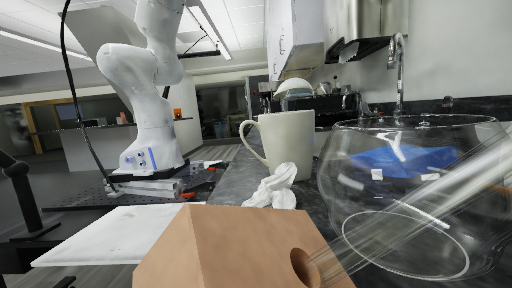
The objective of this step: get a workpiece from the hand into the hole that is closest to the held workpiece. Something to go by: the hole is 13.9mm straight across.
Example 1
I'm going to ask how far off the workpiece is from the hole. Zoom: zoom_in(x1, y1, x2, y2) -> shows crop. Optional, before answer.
zoom_in(270, 158, 400, 288)
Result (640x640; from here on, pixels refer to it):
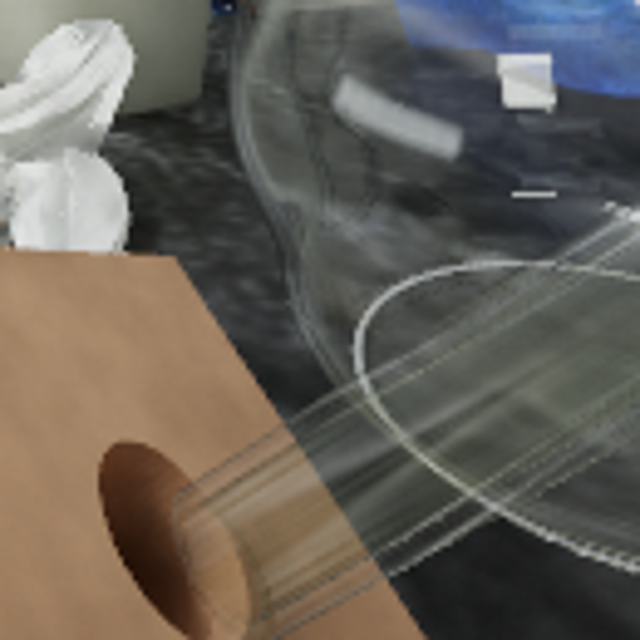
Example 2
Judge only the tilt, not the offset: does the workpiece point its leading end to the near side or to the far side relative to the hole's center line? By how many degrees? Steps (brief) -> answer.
Leading end at x=220, y=565
20 mm back along its center line: x=454, y=422
If it were straight, that would be at x=438, y=409
The difference has a component of 4.9 px to the far side
At about 4.84 px/mm, that's 4.9 / 4.84 = 1.0 mm
Its back end leans asin(1.0 / 20) = 3° that way, so its leading end points to the near side
Answer: near side, 3°
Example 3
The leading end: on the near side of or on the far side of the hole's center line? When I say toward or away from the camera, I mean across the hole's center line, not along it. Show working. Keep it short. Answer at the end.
Leading end at x=220, y=565, hole at x=173, y=537
Gap along the axis ≈ 0.9 mm
Pushed straight in, it lands at x=212, y=571
Its miss has a component of 15.0 px to the far side
Scale that way ≈ 7.46 px/mm
Offset = 15.0 / 7.46 = 2.0 mm
Answer: far side
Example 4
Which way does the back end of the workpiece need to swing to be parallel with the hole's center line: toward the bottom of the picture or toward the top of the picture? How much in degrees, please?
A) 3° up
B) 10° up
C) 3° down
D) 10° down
A
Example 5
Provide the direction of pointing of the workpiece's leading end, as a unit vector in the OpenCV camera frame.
[-0.65, 0.68, 0.33]
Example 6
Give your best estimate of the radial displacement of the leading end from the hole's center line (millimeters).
3.6 mm
